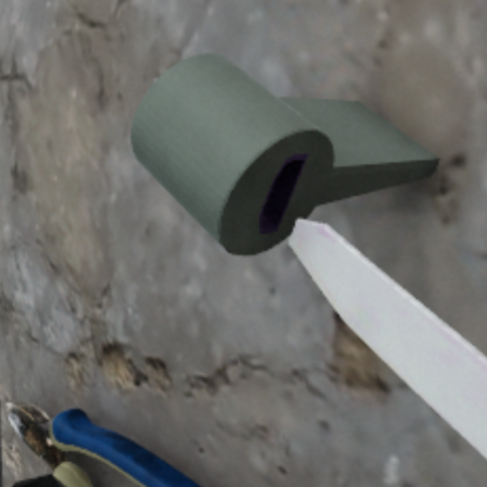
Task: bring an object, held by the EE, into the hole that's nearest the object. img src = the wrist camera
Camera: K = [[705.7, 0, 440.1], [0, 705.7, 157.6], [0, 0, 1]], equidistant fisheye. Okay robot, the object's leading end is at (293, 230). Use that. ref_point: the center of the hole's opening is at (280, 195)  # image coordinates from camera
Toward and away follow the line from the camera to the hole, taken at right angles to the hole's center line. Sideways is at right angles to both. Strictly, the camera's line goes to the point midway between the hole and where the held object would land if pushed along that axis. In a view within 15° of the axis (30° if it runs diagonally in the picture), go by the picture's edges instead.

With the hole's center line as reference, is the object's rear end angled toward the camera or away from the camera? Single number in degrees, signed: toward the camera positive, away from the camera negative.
6
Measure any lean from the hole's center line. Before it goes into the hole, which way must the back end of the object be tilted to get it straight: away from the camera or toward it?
The back end must be tilted 6° away from the camera.
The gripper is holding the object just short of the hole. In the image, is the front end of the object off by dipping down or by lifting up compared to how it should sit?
up
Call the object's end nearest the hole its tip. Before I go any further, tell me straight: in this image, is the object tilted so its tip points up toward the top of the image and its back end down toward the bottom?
Yes
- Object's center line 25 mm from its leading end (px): (365, 299)
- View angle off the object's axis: 56°
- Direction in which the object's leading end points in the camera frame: [-0.70, -0.53, 0.48]
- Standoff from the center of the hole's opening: 8.7 mm
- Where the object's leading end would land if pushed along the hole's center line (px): (269, 208)
